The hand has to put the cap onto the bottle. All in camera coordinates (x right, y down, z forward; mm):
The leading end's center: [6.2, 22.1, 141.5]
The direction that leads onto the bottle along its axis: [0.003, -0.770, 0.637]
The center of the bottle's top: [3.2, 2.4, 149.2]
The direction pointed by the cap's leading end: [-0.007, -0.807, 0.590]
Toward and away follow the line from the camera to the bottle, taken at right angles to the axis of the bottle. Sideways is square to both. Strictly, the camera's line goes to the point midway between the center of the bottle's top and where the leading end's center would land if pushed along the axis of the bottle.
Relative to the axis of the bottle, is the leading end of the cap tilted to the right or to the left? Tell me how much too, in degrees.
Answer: 0°

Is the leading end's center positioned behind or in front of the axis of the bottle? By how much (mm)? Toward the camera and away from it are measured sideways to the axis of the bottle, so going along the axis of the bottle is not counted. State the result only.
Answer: behind, 6.8 mm

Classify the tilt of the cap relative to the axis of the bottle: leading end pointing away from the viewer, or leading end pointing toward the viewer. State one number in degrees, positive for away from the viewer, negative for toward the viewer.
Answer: -3

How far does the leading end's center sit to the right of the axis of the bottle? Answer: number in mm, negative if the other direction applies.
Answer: 2.8
